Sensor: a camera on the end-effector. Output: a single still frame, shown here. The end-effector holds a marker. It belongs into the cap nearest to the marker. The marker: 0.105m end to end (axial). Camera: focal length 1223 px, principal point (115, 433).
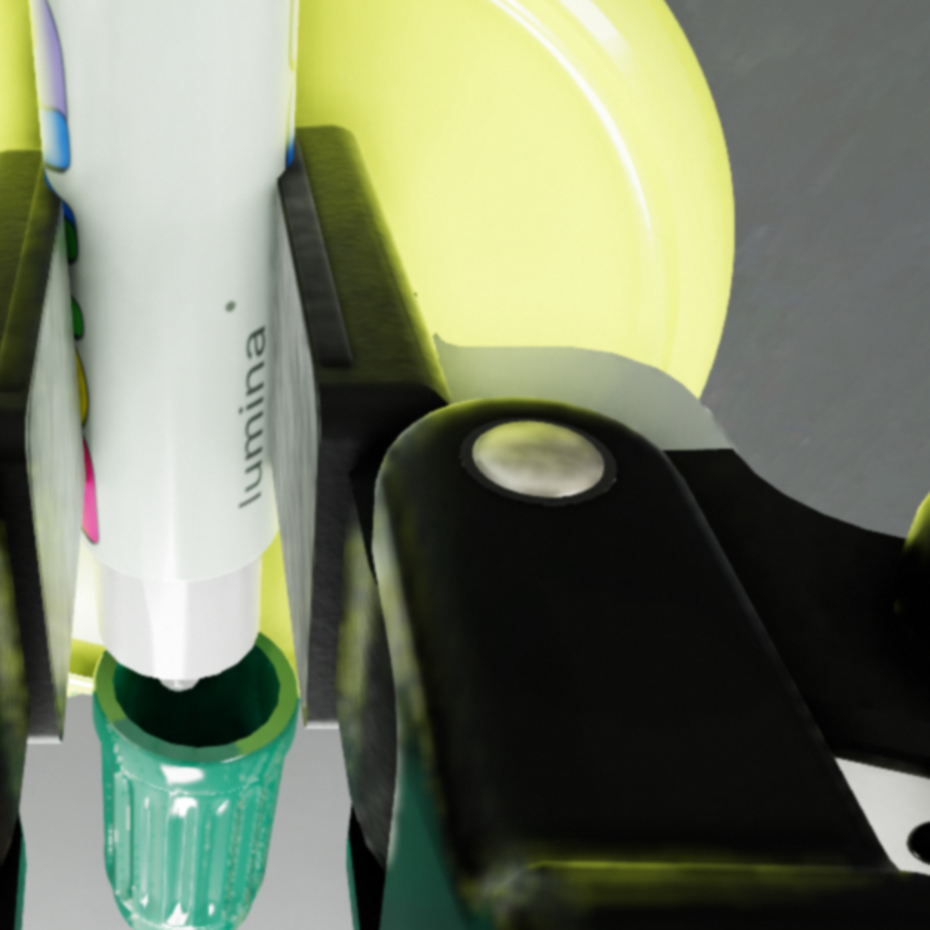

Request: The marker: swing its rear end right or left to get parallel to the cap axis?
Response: Right
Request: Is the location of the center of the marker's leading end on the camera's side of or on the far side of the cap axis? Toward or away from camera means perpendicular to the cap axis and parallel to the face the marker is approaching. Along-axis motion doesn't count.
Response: Camera's side
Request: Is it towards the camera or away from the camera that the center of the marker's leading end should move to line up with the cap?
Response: Away
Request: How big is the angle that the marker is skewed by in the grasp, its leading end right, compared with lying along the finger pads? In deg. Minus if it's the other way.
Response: 0
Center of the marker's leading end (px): (179, 683)
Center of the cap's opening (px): (196, 682)
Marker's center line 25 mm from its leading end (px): (173, 453)
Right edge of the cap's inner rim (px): (280, 688)
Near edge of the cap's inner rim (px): (192, 747)
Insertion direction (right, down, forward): [-0.01, 0.82, 0.58]
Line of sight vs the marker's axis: 43 degrees
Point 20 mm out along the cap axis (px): (207, 507)
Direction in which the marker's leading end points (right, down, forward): [0.05, 0.82, 0.57]
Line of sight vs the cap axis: 44 degrees
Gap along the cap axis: 0.1 cm
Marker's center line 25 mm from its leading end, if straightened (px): (192, 453)
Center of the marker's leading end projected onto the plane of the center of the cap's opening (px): (179, 695)
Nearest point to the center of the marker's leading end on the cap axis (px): (196, 670)
